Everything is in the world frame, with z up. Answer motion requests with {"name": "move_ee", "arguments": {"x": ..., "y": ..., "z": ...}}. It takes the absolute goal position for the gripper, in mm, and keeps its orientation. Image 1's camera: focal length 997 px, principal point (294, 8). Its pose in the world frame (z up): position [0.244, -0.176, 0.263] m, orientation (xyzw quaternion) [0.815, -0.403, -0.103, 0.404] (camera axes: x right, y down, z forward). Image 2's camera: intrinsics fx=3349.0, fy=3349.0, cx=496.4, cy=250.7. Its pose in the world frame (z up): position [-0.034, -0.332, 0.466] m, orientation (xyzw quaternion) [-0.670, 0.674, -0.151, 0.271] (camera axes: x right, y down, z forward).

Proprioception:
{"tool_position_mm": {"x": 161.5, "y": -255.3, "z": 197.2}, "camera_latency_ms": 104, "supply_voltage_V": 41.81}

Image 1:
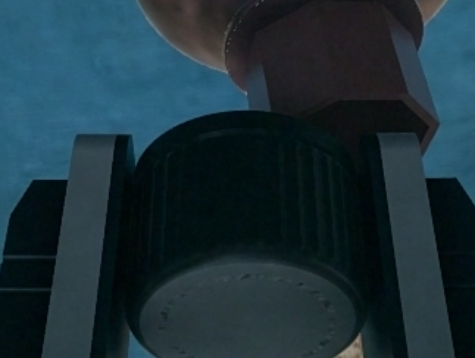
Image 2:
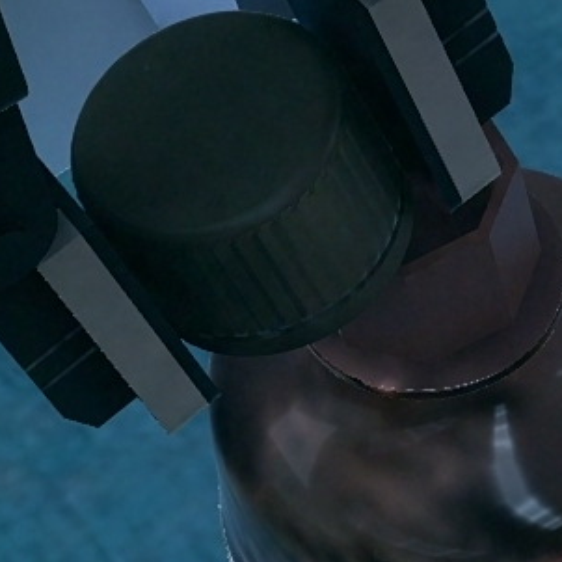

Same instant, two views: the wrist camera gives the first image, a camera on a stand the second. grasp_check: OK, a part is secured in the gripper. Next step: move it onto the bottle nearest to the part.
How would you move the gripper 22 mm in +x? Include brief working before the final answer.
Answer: Now at {"x": 161.5, "y": -255.3, "z": 197.2}
Move by {"x": 22.0, "y": 0.0, "z": 0.0}
x: 161.5 + 22.0 = 183.5
y: -255.3 + 0.0 = -255.3
z: 197.2 + 0.0 = 197.2
=> {"name": "move_ee", "arguments": {"x": 183.5, "y": -255.3, "z": 197.2}}

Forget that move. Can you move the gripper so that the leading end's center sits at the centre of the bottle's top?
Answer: {"name": "move_ee", "arguments": {"x": 170.8, "y": -266.9, "z": 192.8}}
